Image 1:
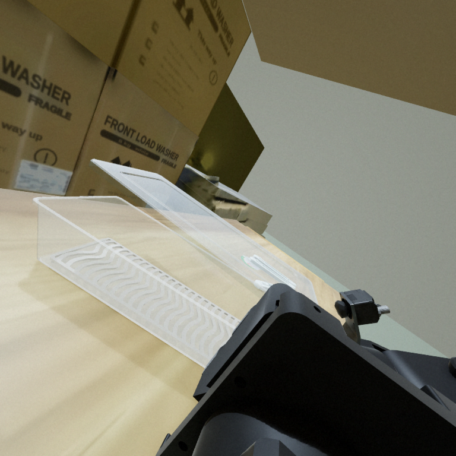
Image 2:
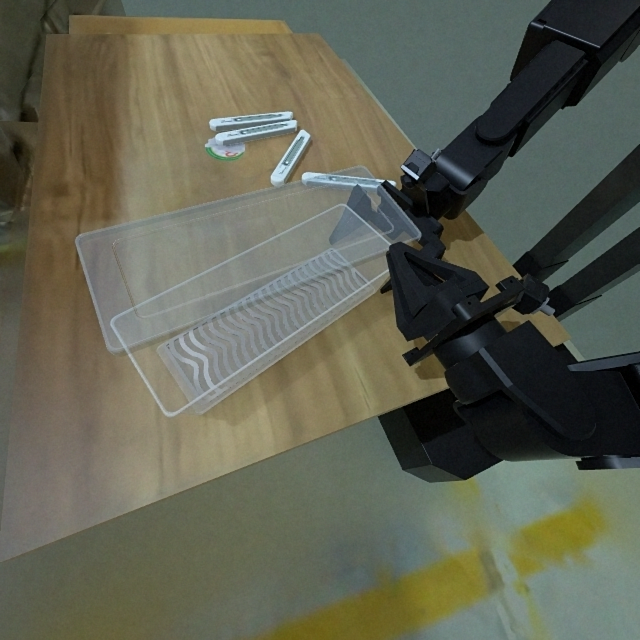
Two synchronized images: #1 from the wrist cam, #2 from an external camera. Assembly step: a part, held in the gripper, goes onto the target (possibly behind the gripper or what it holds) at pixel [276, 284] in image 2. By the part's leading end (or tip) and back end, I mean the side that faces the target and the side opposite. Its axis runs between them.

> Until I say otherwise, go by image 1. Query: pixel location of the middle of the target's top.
(184, 259)

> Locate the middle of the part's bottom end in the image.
(209, 232)

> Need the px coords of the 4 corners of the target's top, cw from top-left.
(27, 196), (117, 195), (281, 298), (300, 370)

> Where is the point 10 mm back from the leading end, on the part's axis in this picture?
(213, 225)

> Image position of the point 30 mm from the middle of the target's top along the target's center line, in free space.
(196, 238)

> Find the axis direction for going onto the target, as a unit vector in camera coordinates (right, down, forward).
[-0.51, 0.83, 0.23]

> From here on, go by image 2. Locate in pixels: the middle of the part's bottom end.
(268, 242)

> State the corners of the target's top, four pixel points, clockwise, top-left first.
(106, 319), (343, 201), (408, 257), (167, 421)

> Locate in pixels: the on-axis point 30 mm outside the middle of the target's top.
(276, 265)

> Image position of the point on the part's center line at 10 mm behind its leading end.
(268, 234)

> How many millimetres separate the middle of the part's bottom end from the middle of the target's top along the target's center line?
38 mm

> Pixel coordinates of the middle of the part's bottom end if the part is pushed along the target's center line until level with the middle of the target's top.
(269, 268)

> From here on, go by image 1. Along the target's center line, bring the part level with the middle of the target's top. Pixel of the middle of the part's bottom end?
(194, 256)

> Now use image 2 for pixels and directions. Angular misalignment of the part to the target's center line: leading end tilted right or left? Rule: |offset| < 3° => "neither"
neither

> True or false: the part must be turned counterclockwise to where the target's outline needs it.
True

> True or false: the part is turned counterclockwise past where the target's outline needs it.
False

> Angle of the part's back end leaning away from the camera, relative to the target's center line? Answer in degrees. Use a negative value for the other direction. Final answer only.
-2.2

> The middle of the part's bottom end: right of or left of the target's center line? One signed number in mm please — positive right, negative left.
-6

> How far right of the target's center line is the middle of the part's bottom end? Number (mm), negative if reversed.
-6

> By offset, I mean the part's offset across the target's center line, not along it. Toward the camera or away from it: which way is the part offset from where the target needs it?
Away

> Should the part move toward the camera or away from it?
toward

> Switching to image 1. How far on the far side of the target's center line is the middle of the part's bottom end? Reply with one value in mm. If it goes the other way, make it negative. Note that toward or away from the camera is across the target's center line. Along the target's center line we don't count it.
20

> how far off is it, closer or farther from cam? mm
farther, 20 mm

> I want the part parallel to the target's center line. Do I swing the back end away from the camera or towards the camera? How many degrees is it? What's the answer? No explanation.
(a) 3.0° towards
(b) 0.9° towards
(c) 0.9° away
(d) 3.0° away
d

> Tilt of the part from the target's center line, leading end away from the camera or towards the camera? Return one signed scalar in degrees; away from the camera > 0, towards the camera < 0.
3.0
